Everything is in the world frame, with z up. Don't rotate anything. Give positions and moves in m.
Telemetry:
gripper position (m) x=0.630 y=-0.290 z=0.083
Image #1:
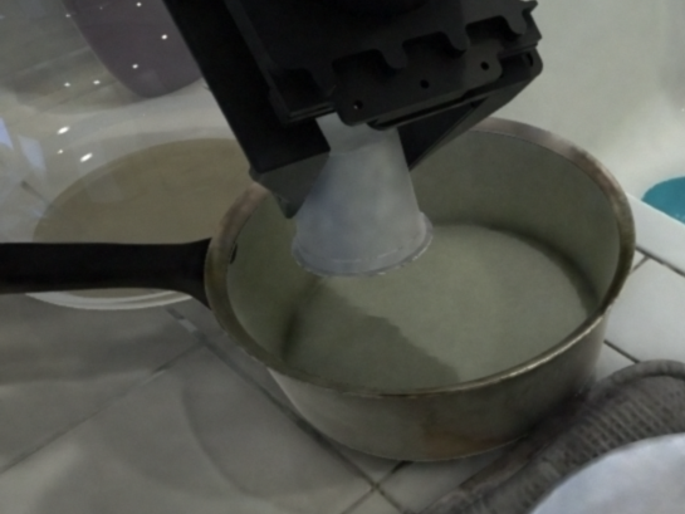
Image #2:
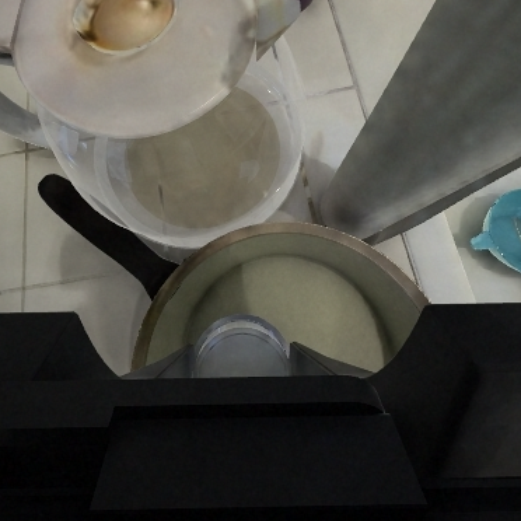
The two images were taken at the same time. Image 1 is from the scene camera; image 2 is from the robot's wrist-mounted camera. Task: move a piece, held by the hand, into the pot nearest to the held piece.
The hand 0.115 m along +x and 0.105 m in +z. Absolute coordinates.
x=0.745 y=-0.290 z=0.188
